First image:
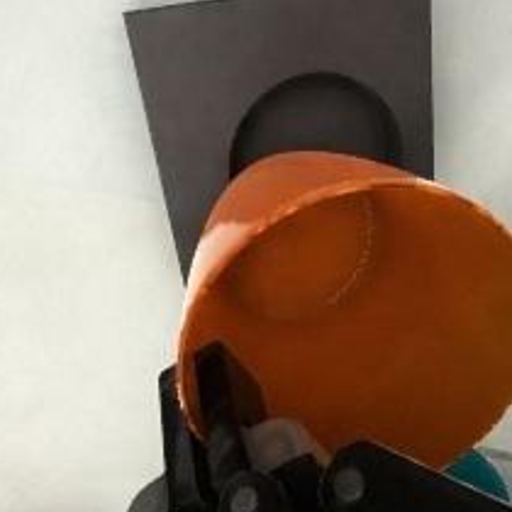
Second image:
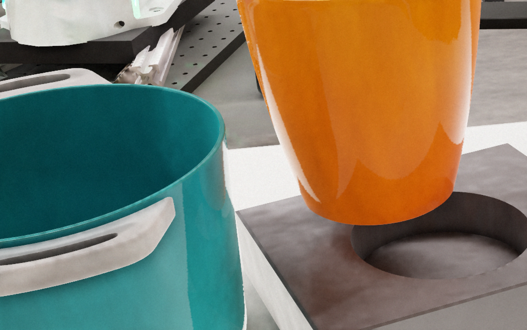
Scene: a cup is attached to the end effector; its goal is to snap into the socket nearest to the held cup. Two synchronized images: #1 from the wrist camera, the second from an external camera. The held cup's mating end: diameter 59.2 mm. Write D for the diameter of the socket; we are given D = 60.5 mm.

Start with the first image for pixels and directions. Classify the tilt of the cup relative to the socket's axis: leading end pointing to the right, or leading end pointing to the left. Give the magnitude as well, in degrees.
0°
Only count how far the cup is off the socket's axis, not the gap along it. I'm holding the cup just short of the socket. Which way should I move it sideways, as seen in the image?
Right.
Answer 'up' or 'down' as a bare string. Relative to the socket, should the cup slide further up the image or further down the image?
up
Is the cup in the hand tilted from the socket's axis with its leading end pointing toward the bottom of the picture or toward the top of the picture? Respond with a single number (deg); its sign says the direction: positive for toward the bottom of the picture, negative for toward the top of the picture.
-1
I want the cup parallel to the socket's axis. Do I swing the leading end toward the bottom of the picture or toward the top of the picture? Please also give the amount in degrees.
Down, 1°
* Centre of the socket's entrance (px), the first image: (318, 165)
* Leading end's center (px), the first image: (291, 229)
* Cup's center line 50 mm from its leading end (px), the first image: (331, 299)
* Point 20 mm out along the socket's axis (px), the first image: (333, 181)
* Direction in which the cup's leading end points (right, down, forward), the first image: [-0.18, -0.41, 0.89]
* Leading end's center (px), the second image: (378, 190)
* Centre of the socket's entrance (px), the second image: (439, 231)
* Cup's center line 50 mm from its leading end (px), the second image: (364, 51)
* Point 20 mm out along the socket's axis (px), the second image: (436, 178)
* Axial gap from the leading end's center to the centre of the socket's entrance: 13.6 mm
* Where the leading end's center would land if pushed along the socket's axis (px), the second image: (381, 225)
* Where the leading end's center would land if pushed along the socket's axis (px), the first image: (283, 216)
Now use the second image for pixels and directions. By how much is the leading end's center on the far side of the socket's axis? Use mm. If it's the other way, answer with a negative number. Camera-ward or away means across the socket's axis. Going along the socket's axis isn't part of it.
+7.1
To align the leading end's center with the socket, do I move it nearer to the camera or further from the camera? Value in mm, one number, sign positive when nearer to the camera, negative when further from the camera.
+7.1
